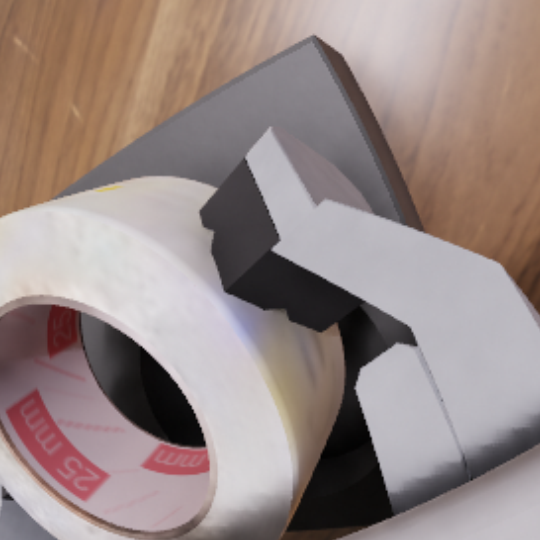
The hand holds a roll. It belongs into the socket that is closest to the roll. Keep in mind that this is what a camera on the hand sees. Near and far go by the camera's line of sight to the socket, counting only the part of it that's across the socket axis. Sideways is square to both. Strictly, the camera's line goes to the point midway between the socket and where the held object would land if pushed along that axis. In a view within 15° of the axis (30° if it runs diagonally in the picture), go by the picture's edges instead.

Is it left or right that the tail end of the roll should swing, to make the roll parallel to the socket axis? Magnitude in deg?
right, 1.6 degrees
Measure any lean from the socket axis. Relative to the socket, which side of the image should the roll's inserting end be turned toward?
Left
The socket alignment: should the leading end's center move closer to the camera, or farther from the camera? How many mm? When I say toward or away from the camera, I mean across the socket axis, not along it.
farther, 12.5 mm
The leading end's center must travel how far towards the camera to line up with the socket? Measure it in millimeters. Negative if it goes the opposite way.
-12.5
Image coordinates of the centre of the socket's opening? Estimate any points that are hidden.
[257, 394]
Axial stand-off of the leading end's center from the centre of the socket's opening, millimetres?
23.8 mm
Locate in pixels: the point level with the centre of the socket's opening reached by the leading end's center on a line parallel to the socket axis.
[218, 306]
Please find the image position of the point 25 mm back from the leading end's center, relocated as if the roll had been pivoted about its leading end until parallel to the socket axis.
[94, 424]
